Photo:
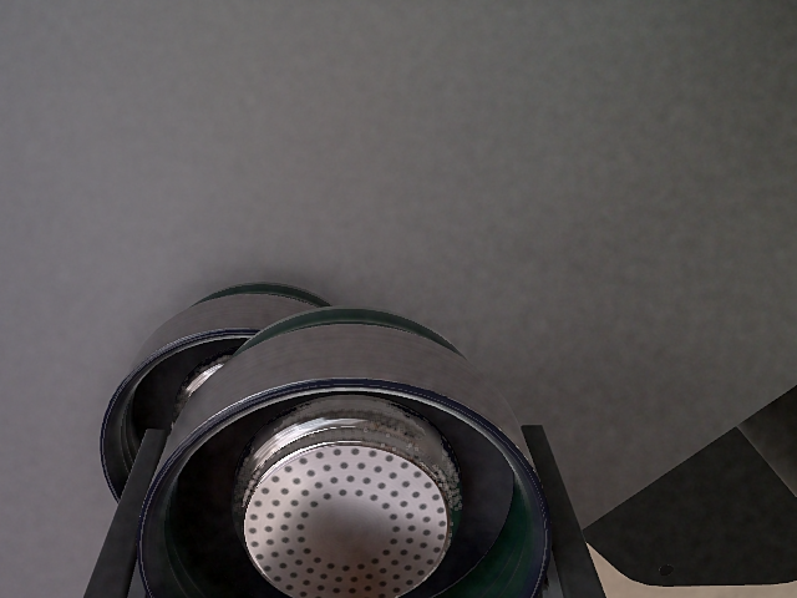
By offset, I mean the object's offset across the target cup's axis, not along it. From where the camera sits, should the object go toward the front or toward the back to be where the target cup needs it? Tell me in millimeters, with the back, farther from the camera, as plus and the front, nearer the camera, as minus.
+18 mm
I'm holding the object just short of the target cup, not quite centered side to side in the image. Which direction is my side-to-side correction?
Leftward.
